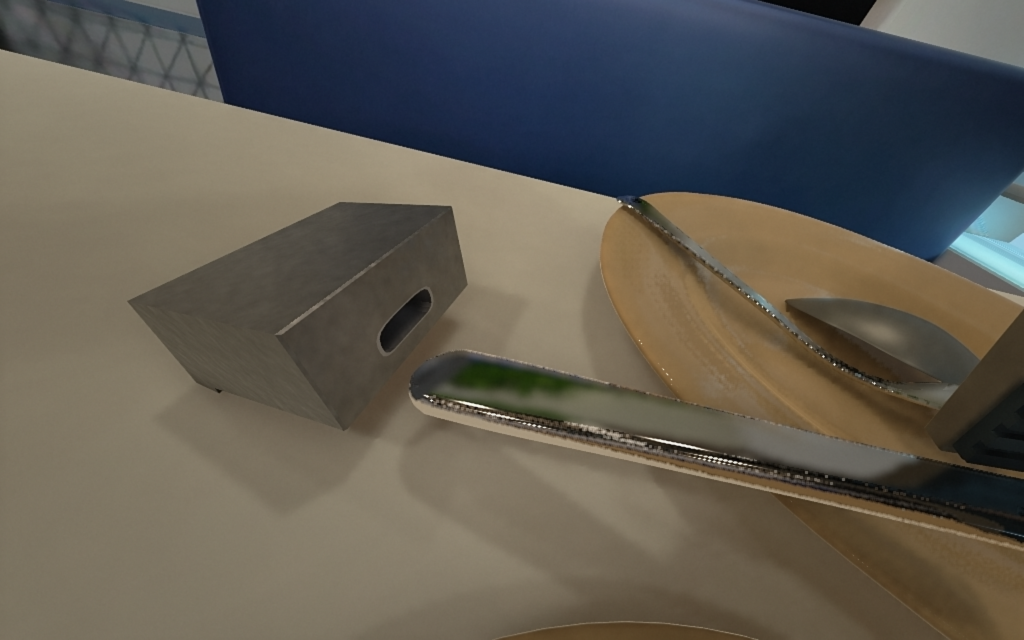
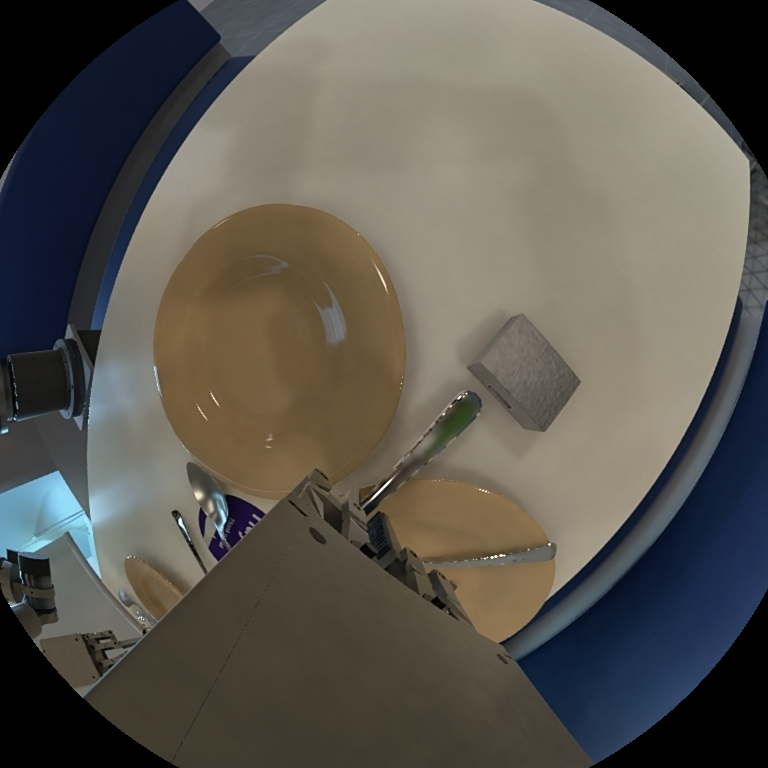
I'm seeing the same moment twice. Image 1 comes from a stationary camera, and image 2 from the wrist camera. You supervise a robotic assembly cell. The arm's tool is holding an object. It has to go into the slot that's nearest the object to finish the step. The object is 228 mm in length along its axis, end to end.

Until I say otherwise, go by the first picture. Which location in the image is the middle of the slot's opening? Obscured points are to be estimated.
(408, 317)
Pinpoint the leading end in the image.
(420, 371)
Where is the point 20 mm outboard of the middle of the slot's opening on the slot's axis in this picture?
(481, 330)
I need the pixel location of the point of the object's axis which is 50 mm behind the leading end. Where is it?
(657, 428)
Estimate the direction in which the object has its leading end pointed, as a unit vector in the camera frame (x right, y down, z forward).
[-0.93, -0.15, 0.33]
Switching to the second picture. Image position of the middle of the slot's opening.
(499, 397)
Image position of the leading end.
(477, 395)
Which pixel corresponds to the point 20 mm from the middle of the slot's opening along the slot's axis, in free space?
(478, 421)
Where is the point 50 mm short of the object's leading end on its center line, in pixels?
(420, 454)
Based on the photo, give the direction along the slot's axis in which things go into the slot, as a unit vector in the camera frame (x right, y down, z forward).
[0.70, -0.71, 0.07]
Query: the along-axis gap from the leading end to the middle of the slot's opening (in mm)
8.1 mm
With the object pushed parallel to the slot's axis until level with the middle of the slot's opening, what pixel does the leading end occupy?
(485, 386)
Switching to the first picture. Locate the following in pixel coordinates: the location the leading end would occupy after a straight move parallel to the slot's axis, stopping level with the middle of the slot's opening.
(391, 365)
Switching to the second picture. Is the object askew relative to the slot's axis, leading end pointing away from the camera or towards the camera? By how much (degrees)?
away, 1°
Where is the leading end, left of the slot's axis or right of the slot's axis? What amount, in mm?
left, 11.4 mm
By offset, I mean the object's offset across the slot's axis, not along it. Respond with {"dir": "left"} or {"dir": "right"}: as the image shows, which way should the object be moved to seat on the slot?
{"dir": "right"}
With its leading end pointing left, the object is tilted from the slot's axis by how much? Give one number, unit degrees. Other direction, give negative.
-1
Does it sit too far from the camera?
Yes.
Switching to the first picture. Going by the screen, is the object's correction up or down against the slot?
The correction is up on the screen.
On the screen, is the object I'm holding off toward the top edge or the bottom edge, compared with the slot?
bottom
